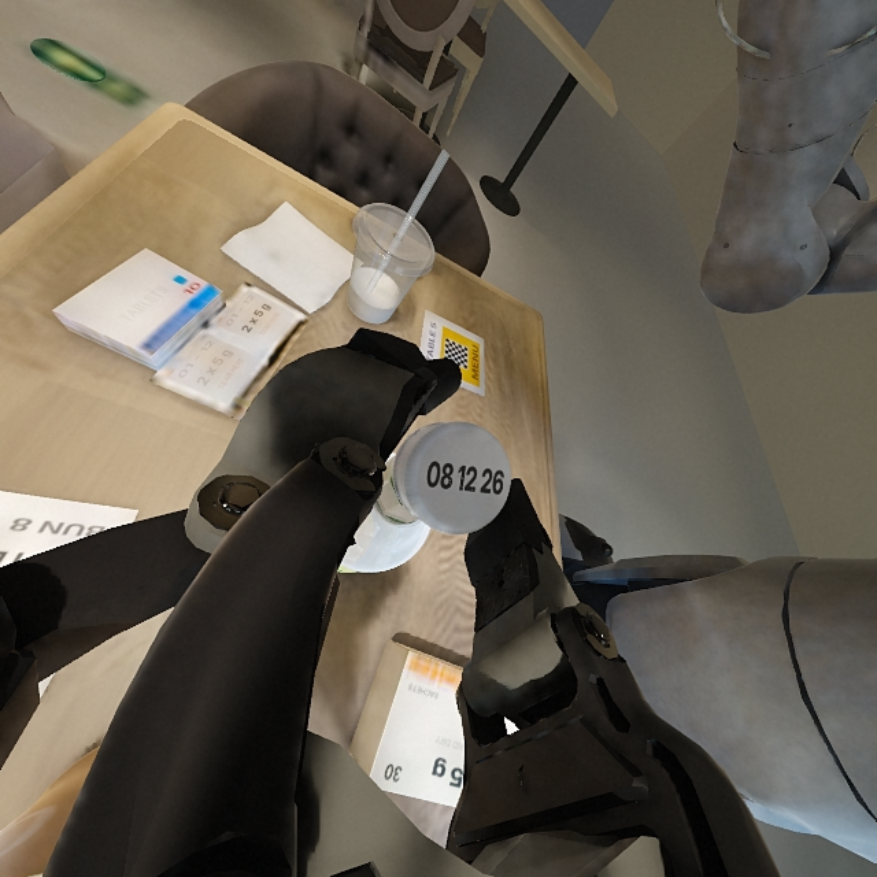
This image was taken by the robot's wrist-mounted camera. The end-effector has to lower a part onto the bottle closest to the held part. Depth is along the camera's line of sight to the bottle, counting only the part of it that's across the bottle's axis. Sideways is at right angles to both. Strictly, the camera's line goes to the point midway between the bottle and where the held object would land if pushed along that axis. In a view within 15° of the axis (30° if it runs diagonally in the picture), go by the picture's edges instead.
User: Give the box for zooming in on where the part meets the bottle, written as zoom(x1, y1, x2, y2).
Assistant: zoom(350, 380, 530, 560)
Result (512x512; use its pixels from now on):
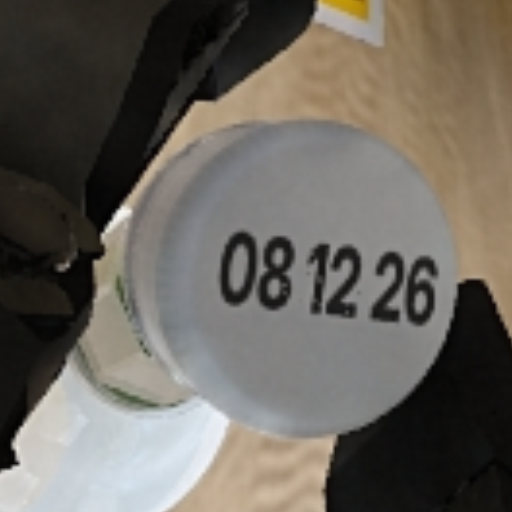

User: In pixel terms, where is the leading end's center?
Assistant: (257, 260)

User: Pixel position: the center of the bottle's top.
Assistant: (201, 286)

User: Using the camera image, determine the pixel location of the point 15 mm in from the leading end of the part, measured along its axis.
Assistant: (299, 272)

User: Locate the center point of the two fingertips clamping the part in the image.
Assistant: (271, 234)

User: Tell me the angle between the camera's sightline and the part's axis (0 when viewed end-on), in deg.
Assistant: 17

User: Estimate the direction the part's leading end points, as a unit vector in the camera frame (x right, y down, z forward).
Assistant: [-0.28, 0.03, 0.96]

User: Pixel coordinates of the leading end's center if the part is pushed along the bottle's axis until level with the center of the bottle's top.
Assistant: (202, 291)

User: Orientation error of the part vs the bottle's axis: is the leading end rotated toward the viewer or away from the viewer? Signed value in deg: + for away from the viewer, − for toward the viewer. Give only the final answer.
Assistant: 20

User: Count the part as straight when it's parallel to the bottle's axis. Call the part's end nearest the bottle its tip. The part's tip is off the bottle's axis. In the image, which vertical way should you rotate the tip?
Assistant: Down

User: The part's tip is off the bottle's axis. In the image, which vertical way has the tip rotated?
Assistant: Up

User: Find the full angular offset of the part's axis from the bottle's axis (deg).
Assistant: 23
